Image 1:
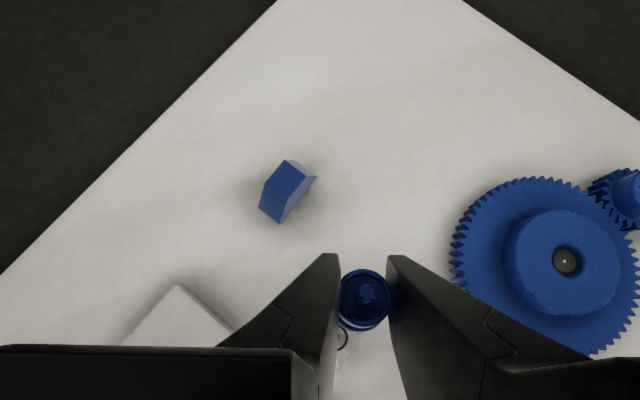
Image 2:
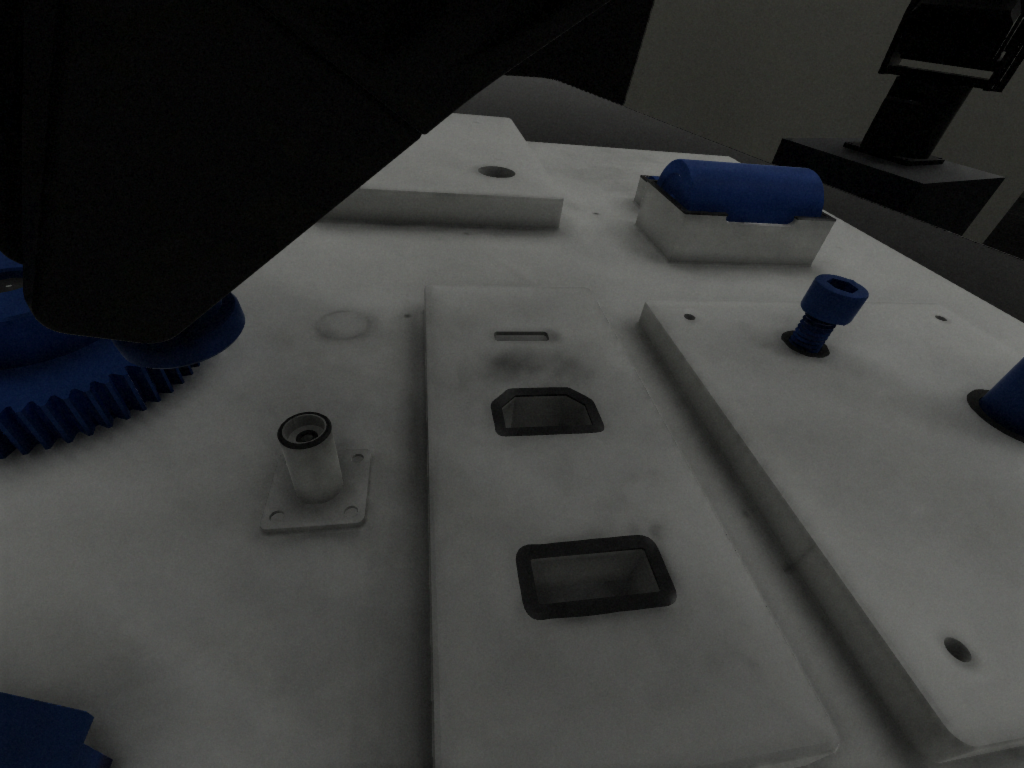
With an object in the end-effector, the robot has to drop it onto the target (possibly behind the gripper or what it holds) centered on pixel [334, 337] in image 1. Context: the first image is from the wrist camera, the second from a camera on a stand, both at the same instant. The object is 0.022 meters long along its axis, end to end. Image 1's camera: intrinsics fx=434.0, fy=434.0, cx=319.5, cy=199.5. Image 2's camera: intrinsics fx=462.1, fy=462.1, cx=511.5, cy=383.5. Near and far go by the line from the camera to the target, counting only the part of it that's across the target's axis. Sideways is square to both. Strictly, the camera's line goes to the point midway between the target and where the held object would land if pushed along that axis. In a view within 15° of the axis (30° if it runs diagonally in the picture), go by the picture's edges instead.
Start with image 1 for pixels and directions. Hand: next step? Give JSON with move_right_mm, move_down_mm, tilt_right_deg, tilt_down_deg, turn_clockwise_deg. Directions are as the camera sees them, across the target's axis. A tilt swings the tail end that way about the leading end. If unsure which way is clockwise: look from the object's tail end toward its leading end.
{"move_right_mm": -5.1, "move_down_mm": 9.4, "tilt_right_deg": 1, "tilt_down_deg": 6, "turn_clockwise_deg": 0}
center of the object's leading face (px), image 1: (357, 304)
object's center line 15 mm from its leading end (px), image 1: (364, 297)
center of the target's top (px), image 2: (304, 428)
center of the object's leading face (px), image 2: (187, 333)
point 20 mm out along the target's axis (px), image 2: (277, 327)
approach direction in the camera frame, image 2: [-0.10, 0.76, 0.64]
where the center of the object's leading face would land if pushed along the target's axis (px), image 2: (231, 439)
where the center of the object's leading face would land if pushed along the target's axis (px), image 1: (350, 305)
